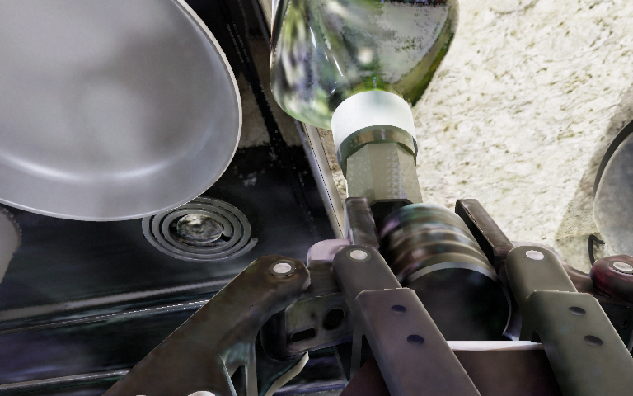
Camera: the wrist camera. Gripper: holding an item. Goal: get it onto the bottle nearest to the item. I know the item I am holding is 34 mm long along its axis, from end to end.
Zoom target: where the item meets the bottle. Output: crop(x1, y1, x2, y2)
crop(243, 6, 633, 396)
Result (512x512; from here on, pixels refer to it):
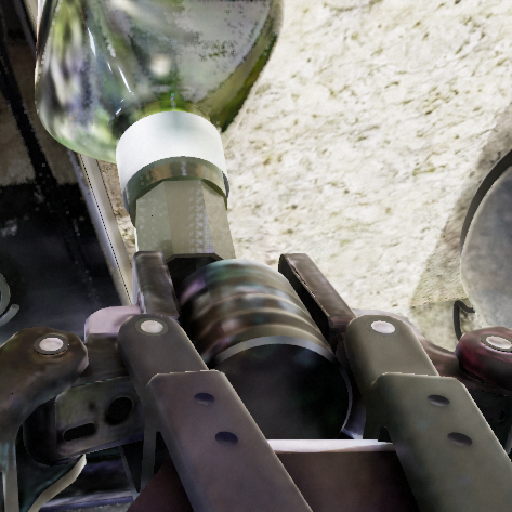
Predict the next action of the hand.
Tilt the item's tail end 5° left and 26° away from the camera, pivoting on its leading end. Move the item 9 mm left and 8 mm away from the camera. Then push it straight on.
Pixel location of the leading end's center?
(231, 319)
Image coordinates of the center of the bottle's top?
(189, 283)
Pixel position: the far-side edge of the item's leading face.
(243, 375)
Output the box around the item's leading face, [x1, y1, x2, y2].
[164, 258, 299, 376]
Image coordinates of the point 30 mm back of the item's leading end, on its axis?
(263, 397)
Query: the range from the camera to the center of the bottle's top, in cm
17.8 cm
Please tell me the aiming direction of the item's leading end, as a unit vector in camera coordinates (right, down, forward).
[-0.02, -0.40, 0.92]
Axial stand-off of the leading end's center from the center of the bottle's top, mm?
18 mm
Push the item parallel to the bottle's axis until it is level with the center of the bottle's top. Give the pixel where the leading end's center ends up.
(219, 257)
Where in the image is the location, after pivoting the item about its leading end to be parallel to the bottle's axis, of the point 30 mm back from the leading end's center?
(255, 443)
